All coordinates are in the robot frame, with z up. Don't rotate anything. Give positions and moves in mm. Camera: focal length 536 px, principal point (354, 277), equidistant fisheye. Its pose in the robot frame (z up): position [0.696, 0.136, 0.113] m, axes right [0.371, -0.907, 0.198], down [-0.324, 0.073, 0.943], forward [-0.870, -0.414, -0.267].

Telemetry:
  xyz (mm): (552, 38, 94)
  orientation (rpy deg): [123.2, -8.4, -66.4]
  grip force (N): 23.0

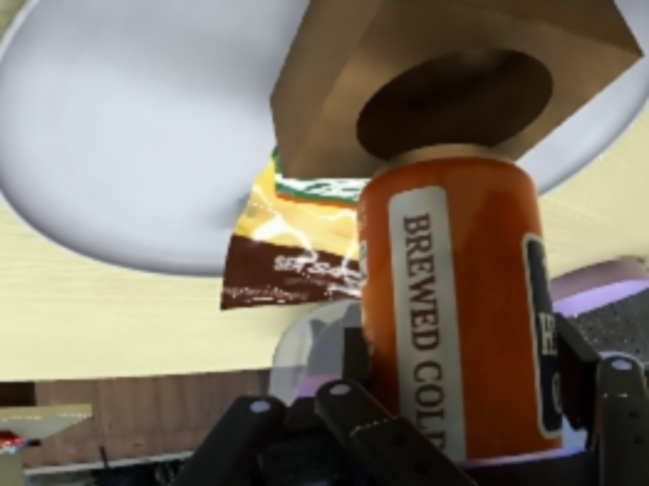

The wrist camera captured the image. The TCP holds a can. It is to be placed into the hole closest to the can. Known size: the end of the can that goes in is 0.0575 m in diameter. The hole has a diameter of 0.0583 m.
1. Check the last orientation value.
[123.2, -8.4, -66.4]
